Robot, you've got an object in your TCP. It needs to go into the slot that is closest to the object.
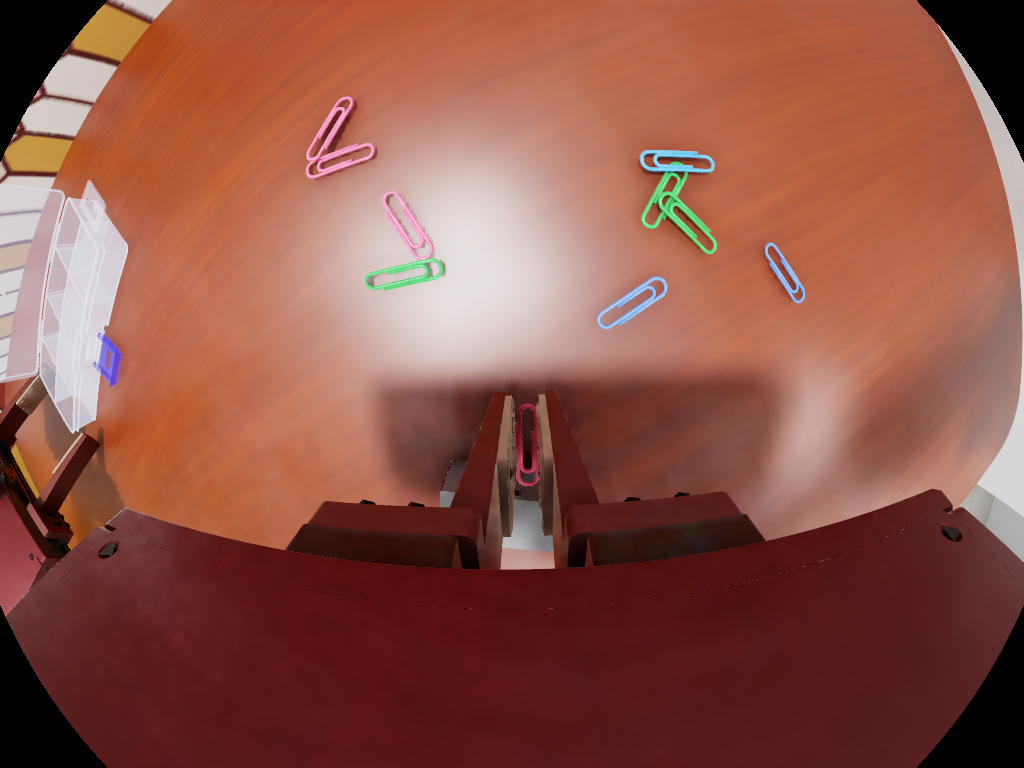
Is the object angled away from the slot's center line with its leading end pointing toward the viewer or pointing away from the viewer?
toward
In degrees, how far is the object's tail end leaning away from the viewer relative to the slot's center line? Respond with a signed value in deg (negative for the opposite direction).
5
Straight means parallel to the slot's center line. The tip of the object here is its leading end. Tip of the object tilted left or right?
Right
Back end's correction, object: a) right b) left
a
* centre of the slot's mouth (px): [506, 491]
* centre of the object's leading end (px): [528, 486]
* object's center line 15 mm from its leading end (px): [527, 444]
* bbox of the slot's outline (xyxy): [491, 488, 520, 495]
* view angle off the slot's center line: 57°
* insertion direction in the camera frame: [-0.10, 0.95, 0.28]
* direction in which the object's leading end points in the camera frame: [0.04, 0.98, 0.19]
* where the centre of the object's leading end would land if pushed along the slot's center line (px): [527, 494]
